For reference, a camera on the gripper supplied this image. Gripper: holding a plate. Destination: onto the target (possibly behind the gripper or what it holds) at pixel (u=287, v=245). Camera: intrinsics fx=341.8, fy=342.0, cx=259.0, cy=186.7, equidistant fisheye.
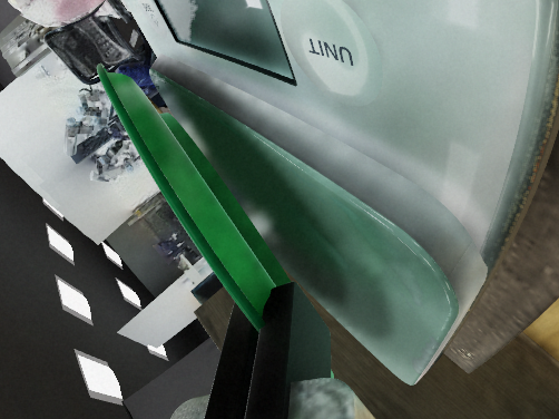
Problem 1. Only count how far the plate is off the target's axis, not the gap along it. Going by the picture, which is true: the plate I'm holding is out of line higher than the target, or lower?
higher
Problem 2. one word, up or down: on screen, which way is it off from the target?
up
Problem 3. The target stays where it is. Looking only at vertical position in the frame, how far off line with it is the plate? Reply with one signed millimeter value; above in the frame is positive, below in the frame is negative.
+22 mm
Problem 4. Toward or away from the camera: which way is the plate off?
Away from the camera
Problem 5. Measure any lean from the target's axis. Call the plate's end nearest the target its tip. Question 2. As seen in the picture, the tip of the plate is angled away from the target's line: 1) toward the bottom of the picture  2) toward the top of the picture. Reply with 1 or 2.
1
